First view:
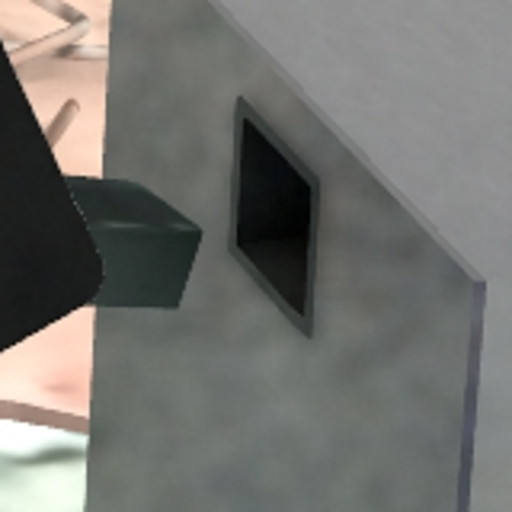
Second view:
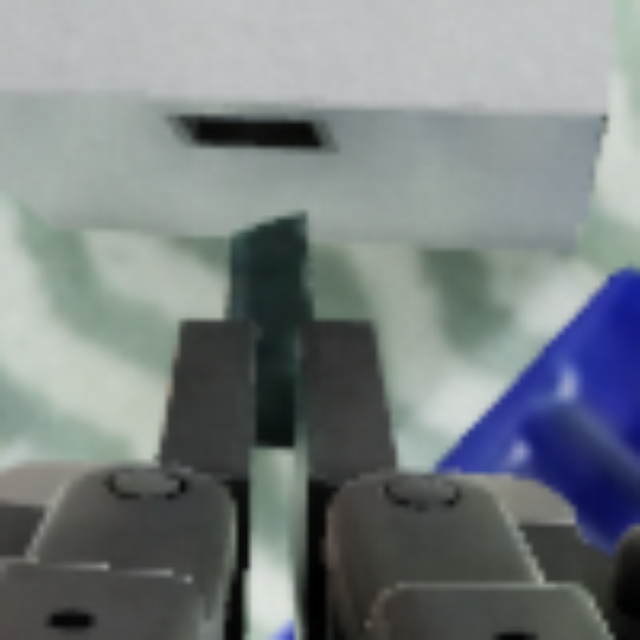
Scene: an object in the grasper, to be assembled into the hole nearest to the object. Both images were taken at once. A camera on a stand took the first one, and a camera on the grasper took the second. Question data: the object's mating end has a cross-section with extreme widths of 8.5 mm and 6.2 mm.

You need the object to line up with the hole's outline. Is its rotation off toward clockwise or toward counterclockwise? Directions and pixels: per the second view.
It's off toward clockwise.
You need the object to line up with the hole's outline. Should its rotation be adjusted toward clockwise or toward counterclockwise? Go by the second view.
It should be adjusted toward counterclockwise.
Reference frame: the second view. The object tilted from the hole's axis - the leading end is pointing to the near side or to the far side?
Far side
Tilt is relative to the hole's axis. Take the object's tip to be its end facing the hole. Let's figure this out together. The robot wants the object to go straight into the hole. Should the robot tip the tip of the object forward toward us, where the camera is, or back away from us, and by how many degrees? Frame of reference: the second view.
Forward toward us, 14 degrees.
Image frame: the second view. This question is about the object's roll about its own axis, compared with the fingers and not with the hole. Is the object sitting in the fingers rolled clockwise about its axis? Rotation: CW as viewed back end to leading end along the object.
No
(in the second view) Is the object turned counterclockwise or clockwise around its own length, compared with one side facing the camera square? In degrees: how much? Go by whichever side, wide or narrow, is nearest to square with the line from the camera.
Can't tell exactly from this view: somewhere between 4° clockwise and 28° counterclockwise. A closer look or another angle would help.
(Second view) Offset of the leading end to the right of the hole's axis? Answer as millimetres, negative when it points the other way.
3.6
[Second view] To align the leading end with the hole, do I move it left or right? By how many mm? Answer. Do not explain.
3.6 mm left
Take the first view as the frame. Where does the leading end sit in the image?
(180, 254)
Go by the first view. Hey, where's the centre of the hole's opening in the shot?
(273, 216)
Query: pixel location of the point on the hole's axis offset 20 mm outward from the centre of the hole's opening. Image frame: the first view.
(2, 253)
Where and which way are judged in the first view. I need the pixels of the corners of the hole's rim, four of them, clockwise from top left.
(243, 113), (313, 188), (304, 322), (235, 244)
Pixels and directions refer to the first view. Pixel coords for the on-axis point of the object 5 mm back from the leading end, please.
(115, 248)
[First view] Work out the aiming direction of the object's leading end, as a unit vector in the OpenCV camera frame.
[0.87, 0.12, 0.47]
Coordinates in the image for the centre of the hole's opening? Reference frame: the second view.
(252, 133)
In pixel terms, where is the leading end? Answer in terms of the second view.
(284, 224)
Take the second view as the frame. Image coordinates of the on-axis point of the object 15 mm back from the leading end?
(272, 378)
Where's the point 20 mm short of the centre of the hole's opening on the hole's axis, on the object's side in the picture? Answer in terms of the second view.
(236, 348)
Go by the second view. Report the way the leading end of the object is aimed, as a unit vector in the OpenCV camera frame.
[0.06, -0.89, 0.46]
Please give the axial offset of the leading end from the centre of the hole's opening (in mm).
8.4
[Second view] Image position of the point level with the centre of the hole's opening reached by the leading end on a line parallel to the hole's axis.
(291, 134)
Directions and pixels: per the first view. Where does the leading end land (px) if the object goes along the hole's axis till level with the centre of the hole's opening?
(293, 239)
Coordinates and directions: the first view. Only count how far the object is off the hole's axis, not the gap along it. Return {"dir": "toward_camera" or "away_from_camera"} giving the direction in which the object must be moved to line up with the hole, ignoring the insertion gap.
{"dir": "away_from_camera"}
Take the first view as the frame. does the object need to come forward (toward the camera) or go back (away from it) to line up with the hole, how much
back, 3.2 mm
